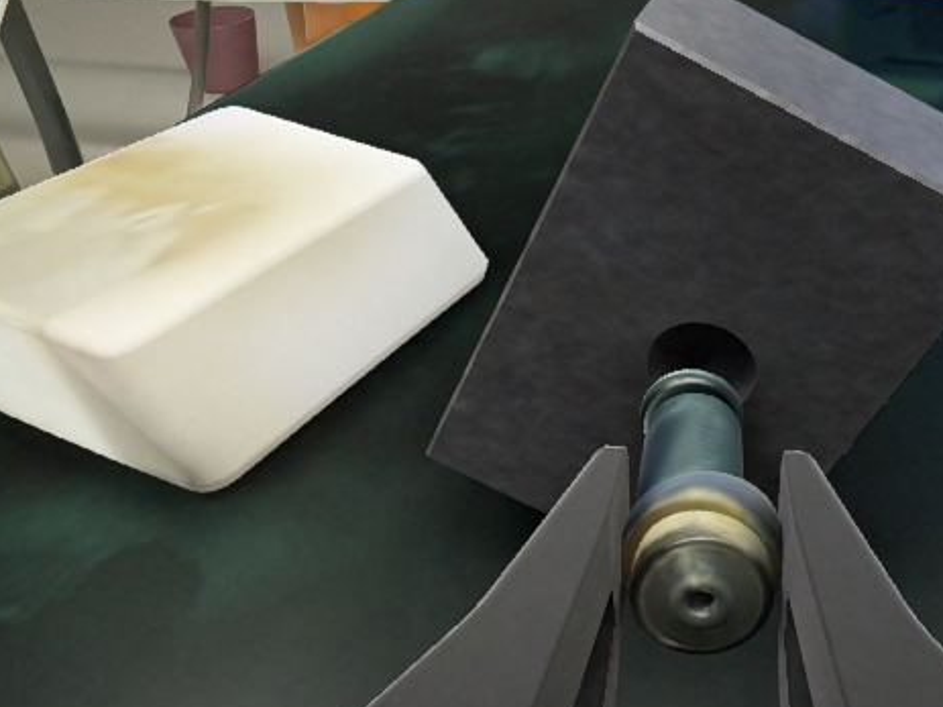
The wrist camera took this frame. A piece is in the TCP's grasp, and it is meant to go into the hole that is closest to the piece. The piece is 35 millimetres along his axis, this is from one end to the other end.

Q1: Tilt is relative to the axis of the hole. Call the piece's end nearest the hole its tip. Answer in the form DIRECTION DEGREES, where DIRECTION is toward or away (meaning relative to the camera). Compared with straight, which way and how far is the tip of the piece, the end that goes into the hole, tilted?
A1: away 11.6
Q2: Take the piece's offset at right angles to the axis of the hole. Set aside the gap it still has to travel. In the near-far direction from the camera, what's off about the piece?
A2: It's too far from the camera.
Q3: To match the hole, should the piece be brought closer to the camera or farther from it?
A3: Closer
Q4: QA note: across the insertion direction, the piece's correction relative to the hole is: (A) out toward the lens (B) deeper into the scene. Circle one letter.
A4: A
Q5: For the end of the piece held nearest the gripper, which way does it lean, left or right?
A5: right
